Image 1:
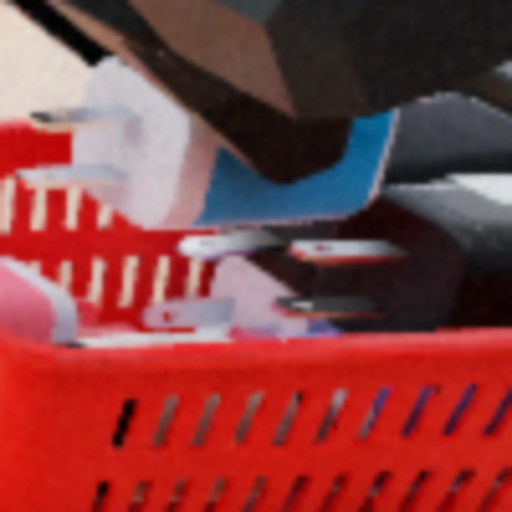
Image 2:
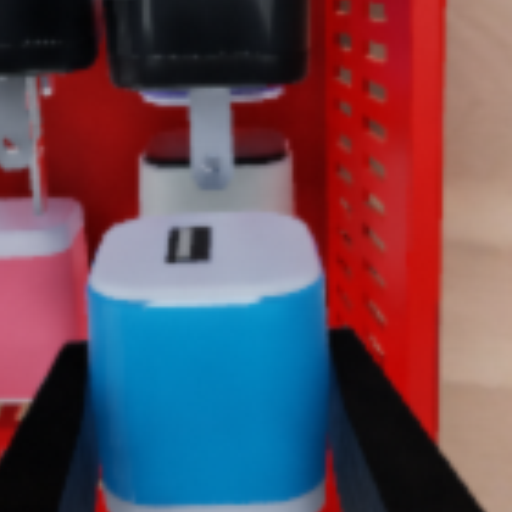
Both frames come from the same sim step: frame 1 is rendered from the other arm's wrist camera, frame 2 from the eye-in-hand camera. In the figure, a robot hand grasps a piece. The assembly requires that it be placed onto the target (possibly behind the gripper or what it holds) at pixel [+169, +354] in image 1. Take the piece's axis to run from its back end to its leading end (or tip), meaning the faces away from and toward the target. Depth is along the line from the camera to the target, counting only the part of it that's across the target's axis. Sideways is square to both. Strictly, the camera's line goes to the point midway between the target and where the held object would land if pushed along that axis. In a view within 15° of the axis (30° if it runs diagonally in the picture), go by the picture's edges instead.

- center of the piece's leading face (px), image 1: (210, 207)
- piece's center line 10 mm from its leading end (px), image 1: (220, 161)
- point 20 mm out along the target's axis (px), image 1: (193, 267)
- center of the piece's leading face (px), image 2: (211, 313)
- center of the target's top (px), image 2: (217, 246)
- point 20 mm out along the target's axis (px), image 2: (215, 284)
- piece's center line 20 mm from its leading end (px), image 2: (210, 379)
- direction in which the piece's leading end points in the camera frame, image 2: [0.02, -0.30, 0.95]
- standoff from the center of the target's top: 33.4 mm
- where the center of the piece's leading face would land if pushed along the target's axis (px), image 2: (215, 244)
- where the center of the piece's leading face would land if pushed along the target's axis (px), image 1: (170, 353)
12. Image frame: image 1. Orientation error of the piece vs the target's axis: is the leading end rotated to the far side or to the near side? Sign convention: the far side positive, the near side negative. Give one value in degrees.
3
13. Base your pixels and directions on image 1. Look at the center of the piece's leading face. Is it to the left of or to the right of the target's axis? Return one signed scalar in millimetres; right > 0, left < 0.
0.1
